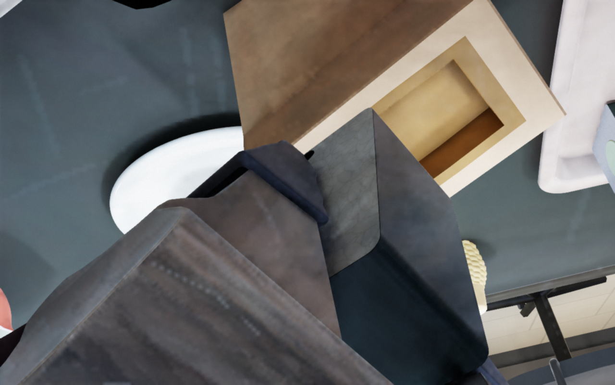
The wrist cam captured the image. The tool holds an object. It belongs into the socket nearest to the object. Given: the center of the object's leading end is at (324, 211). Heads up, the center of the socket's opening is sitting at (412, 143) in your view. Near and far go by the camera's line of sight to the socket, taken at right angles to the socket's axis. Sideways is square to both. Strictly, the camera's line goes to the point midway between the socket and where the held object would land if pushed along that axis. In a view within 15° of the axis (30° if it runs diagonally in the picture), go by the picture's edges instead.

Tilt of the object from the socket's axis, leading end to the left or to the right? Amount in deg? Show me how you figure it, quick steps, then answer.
Leading end at (324, 211)
10 mm back along its center line: (321, 246)
If it were straight, that would be at (332, 247)
The difference has a component of 9.3 px to the left
At about 6.34 px/mm, that's 9.3 / 6.34 = 1.5 mm
Its tail end leans asin(1.5 / 10) = 9° that way, so its leading end points to the right
Answer: Right, 9°
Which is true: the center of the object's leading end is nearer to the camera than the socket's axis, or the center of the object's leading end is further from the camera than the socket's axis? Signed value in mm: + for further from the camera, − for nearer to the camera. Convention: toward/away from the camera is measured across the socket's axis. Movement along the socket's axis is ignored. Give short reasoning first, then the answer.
Leading end at (324, 211), socket at (412, 143)
Gap along the axis ≈ 39.9 mm
Pushed straight in, it lands at (301, 111)
Its miss has a component of 70.6 px nearer to the camera
Scale that way ≈ 3.85 px/mm
Offset = 70.6 / 3.85 = 18.3 mm
Answer: -18.3
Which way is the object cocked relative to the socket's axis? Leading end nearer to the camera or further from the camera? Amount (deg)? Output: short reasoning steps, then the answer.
Leading end at (324, 211)
10 mm back along its center line: (321, 246)
If it were straight, that would be at (332, 247)
The difference has a component of 3.9 px nearer to the camera
At about 5.1 px/mm, that's 3.9 / 5.1 = 0.8 mm
Its tail end leans asin(0.8 / 10) = 5° that way, so its leading end points further from the camera
Answer: Further, 5°
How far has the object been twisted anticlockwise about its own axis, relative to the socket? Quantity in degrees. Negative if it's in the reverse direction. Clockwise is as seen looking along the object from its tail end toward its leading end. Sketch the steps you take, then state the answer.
Across its leading end, its midline runs from (246, 264) to (412, 151)
Matched to the socket, that would run from (245, 263) to (413, 152)
So it's rolled about 1° anticlockwise
Answer: +1
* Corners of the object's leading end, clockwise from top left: (205, 227), (371, 103), (450, 195), (285, 299)
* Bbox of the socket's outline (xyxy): [319, 56, 505, 219]
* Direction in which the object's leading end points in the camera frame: [0.06, -0.52, 0.85]
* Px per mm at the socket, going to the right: 4.3
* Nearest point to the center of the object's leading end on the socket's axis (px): (465, 247)
